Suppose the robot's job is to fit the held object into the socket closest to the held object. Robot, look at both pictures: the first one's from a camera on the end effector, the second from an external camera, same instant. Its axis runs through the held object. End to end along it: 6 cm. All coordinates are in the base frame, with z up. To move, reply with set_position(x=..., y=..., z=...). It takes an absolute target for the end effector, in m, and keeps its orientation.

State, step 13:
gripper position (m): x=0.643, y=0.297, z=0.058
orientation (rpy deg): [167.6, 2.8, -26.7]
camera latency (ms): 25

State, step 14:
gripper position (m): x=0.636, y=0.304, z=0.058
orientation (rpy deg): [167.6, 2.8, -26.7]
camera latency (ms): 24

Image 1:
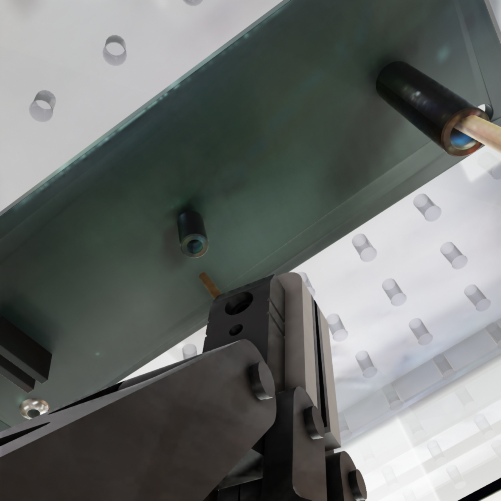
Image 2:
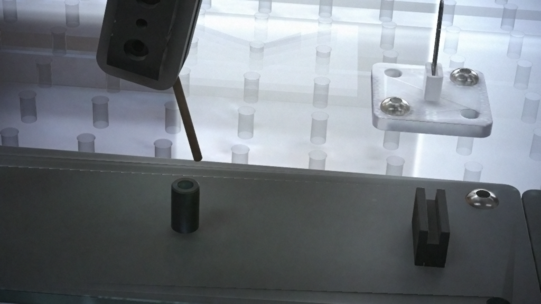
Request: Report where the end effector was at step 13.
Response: x=0.643, y=0.297, z=0.058
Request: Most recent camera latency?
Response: 24 ms
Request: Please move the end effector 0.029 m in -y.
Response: set_position(x=0.636, y=0.275, z=0.058)
